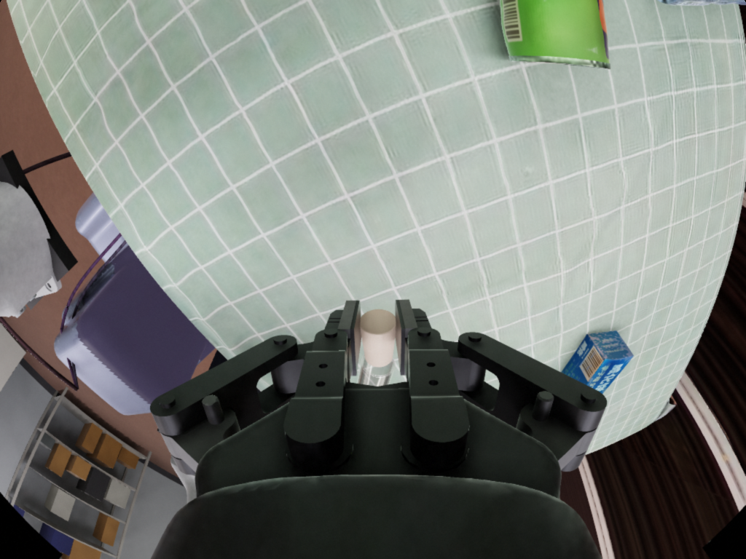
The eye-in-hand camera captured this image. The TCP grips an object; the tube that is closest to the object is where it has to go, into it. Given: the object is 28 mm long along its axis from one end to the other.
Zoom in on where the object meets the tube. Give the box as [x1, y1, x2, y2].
[340, 310, 440, 410]
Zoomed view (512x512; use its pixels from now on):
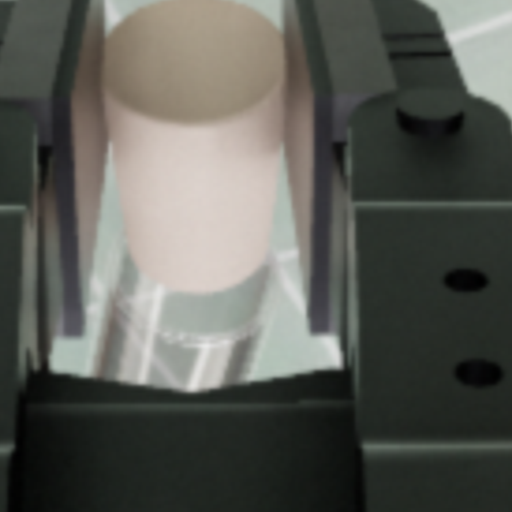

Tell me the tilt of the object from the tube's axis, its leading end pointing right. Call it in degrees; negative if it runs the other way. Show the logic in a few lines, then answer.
Leading end at (198, 241)
20 mm back along its center line: (195, 112)
If it were straight, that would be at (230, 117)
The difference has a component of 35.0 px left
At about 9.98 px/mm, that's 35.0 / 9.98 = 3.5 mm
Its rear end leans asin(3.5 / 20) = 10° that way, so its leading end points right
=> 10

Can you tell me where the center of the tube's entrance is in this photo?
(196, 269)

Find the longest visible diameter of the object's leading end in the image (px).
143

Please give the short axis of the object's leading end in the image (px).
108

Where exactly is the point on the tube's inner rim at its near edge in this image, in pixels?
(180, 329)

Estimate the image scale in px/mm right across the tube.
9.2

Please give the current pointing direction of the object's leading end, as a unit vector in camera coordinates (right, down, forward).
[0.03, 0.81, 0.59]

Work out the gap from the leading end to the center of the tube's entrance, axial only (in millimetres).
3.0

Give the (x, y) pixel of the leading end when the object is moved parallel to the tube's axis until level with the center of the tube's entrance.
(194, 257)

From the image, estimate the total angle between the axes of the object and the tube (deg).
10
